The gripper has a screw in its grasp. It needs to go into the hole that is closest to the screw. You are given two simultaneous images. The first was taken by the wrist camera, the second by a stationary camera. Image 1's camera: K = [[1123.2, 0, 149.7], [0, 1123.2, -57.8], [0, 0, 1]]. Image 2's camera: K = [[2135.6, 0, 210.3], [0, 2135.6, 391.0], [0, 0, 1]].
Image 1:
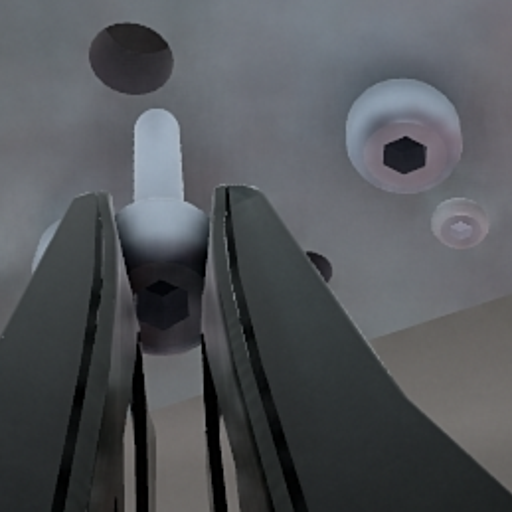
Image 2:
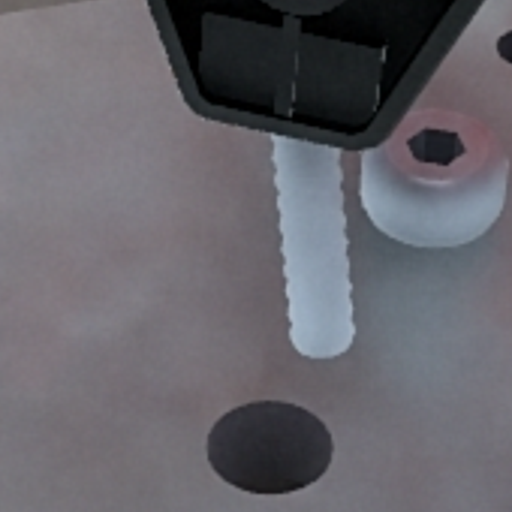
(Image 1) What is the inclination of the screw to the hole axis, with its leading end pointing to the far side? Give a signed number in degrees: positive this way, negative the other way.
10.6
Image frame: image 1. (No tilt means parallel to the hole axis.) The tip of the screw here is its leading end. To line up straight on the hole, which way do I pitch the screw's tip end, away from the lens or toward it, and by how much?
Toward the lens, 10.6°
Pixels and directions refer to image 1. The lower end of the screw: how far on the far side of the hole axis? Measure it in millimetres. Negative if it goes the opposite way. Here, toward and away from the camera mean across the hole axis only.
2
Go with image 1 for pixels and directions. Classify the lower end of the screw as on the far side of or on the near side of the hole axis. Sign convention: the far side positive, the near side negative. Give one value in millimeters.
2
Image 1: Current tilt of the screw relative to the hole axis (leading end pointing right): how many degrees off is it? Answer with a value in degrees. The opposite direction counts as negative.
-6.7
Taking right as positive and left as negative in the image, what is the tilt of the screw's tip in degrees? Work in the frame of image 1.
-6.7°
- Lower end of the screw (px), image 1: [156, 126]
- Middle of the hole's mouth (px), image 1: [131, 59]
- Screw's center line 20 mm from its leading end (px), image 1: [159, 228]
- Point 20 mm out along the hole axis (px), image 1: [99, 168]
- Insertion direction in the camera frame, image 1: [0.15, -0.46, 0.88]
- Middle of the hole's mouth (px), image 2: [269, 446]
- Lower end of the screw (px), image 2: [323, 341]
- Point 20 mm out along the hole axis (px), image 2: [273, 258]
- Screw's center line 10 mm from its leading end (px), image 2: [313, 229]
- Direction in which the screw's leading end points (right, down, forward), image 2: [0.10, 0.82, 0.57]
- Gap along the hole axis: 8 mm
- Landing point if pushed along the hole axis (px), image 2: [319, 417]
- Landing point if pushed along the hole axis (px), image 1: [166, 82]
